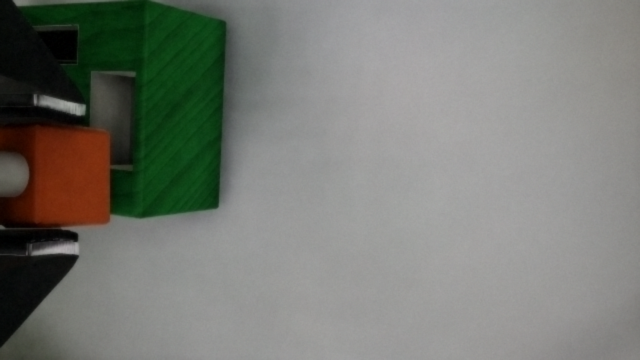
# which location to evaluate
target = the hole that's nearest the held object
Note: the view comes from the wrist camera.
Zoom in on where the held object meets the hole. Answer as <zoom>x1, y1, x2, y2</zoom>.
<zoom>0, 0, 350, 350</zoom>
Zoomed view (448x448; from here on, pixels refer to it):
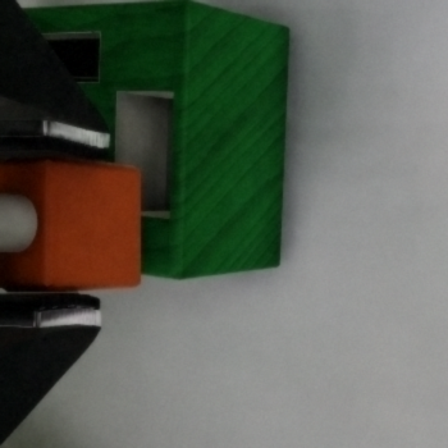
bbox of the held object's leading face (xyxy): [97, 168, 146, 286]

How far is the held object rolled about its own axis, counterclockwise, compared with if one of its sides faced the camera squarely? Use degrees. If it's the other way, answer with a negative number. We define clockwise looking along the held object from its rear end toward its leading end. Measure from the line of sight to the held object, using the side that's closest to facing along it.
4
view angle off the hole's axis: 45°

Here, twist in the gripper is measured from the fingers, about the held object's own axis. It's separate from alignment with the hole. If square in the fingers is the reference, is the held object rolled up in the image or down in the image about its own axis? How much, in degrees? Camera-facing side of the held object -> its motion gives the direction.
3° up

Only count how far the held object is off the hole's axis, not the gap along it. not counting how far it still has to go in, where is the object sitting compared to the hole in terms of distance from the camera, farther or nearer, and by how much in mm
nearer, 3.3 mm

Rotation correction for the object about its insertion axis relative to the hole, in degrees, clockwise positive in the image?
+7

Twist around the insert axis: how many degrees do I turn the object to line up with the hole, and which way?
7°, clockwise
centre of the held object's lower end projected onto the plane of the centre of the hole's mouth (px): (152, 226)
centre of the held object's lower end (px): (121, 228)

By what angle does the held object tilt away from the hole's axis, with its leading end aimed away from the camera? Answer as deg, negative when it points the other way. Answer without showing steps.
1
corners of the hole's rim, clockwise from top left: (112, 89), (171, 89), (167, 220), (109, 214)
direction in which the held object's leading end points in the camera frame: [0.45, 0.03, 0.89]
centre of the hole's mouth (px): (139, 153)
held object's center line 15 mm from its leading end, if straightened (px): (59, 231)
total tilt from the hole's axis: 5°
